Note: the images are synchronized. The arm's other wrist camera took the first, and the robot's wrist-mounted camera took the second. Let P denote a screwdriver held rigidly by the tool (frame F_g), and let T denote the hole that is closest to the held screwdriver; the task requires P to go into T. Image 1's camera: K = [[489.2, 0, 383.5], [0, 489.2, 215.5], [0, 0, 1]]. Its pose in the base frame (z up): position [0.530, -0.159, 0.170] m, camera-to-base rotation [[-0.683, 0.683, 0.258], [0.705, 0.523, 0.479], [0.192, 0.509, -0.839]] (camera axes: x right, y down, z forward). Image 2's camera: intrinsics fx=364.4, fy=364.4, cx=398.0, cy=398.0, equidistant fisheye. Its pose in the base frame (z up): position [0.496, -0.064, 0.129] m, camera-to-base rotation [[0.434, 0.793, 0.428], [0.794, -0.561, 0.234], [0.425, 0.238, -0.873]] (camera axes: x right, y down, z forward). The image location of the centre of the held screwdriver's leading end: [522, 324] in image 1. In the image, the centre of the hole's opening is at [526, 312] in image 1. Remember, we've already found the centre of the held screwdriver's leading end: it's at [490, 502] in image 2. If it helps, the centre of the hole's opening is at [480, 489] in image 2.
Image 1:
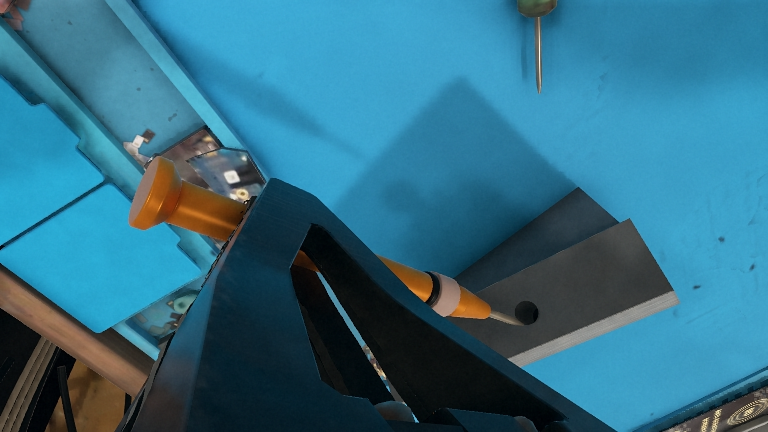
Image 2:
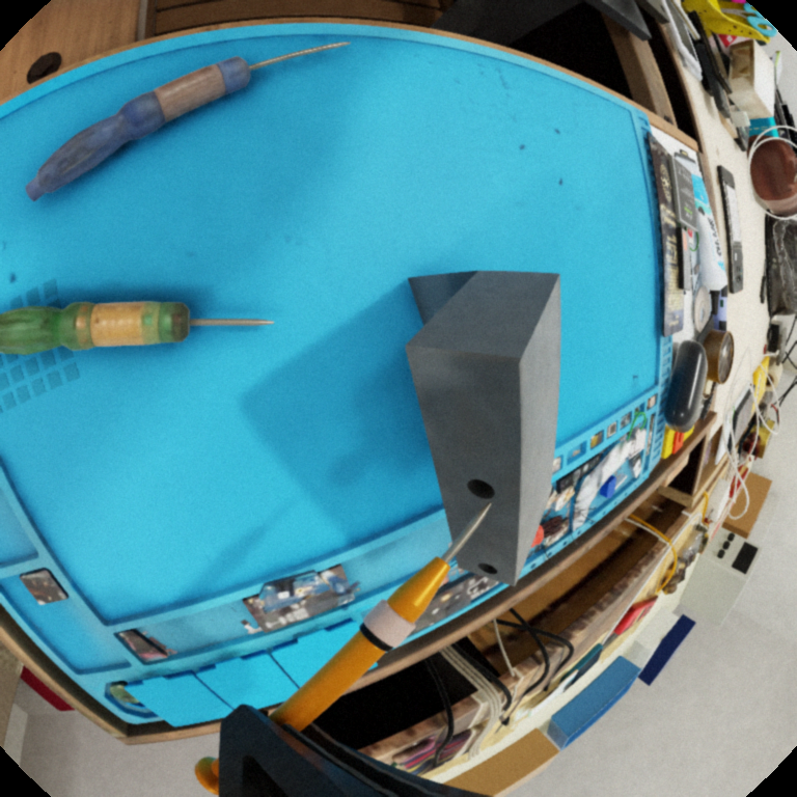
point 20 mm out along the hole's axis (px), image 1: [504, 308]
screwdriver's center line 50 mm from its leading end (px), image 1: [401, 281]
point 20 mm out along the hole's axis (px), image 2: [444, 557]
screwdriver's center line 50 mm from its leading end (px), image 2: [354, 659]
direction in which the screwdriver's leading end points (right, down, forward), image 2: [0.65, -0.70, 0.31]
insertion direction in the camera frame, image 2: [0.50, -0.61, 0.61]
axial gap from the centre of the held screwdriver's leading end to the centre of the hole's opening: 1.8 mm
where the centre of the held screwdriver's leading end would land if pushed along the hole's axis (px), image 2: [492, 497]
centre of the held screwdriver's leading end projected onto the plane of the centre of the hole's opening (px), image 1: [524, 324]
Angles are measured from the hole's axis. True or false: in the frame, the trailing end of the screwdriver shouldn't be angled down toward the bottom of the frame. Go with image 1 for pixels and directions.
False
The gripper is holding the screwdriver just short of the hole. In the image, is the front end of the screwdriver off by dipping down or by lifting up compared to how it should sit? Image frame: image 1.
down
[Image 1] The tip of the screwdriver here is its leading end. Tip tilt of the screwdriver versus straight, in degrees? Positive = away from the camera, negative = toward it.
-19°
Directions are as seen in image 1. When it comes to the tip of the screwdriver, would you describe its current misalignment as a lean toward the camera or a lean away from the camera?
Toward
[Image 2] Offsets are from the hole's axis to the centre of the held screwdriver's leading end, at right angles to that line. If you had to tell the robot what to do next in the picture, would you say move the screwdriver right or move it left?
I'd say move it left.
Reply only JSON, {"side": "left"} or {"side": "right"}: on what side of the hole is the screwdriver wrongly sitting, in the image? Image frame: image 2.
{"side": "right"}
